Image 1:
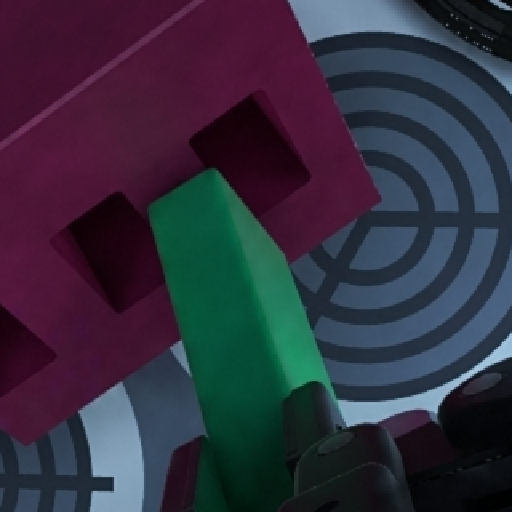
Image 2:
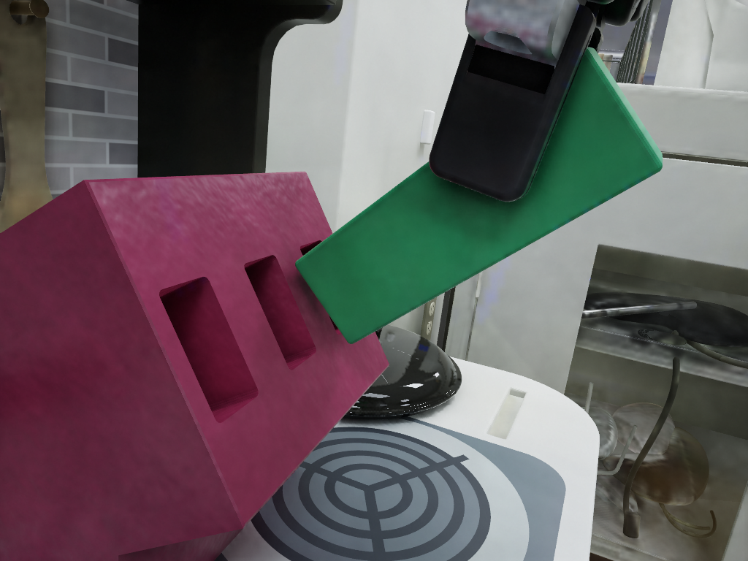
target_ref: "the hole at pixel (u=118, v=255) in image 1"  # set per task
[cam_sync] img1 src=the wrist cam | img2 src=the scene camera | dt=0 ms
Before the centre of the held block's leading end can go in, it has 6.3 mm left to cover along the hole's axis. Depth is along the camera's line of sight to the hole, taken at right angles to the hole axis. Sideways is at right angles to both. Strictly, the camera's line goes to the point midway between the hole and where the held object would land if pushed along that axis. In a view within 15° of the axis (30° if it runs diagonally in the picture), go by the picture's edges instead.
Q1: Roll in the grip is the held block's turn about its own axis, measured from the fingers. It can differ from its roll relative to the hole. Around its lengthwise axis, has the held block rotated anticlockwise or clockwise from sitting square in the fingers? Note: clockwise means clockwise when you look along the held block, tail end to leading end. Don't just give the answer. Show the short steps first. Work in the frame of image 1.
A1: Across its leading end, its midline runs from (183, 249) to (251, 209)
Square in the fingers, that would run from (181, 247) to (252, 212)
So it's rolled about 6° anticlockwise
Answer: Anticlockwise
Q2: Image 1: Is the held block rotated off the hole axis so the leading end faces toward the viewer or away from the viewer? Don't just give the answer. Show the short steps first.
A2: If it were straight, the held block would be seen about 52° from end-on
It's seen about 43° from end-on
Its tail end leans 52 - 43 = 9° toward the viewer, so its leading end points away from the viewer
Answer: Away
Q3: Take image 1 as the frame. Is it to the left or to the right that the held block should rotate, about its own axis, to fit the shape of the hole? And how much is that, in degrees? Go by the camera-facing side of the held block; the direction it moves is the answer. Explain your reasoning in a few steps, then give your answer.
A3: Across its leading end, its midline runs from (183, 249) to (251, 209)
Matched to the hole, that would run from (182, 247) to (252, 211)
So it's rolled about 5° to the left
Answer: Right, 5 degrees
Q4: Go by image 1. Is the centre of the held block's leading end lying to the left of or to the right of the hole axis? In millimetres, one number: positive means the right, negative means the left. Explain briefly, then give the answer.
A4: Leading end at (217, 230), hole at (118, 255)
Gap along the axis ≈ 6.3 mm
Pushed straight in, it lands at (202, 207)
Its miss has a component of 96.4 px to the right
Scale that way ≈ 5.33 px/mm
Offset = 96.4 / 5.33 = 18.1 mm
Answer: 18.1
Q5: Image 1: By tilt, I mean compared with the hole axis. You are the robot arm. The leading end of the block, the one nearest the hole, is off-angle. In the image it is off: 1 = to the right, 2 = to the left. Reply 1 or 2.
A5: 1
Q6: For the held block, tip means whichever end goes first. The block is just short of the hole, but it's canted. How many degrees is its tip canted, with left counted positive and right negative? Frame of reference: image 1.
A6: -11°
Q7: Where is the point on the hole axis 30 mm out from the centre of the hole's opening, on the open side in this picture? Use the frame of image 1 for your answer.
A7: (186, 370)
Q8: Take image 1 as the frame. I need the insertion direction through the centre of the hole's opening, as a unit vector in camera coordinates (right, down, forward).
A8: [-0.42, -0.75, 0.51]
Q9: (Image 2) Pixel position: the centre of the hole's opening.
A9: (282, 310)
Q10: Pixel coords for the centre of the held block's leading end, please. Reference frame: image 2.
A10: (333, 296)
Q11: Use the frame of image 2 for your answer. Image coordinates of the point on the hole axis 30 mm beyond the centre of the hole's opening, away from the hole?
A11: (378, 270)
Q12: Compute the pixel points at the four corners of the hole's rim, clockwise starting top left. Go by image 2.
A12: (242, 264), (274, 254), (317, 351), (290, 371)
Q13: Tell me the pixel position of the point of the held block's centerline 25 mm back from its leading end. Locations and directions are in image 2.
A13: (394, 256)
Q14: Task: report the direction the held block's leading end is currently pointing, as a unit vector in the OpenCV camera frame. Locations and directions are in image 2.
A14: [-0.70, 0.45, 0.56]
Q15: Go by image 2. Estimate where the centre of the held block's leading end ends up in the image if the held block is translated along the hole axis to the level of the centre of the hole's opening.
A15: (315, 303)
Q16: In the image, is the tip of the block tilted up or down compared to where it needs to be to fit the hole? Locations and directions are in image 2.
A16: down
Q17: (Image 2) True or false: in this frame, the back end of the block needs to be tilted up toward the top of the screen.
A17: False
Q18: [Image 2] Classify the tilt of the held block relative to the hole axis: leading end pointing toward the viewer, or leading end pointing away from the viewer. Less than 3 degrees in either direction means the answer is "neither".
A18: Away
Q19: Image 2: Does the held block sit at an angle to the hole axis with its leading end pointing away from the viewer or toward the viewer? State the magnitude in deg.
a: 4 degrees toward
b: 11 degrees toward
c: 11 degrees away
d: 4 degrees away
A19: c
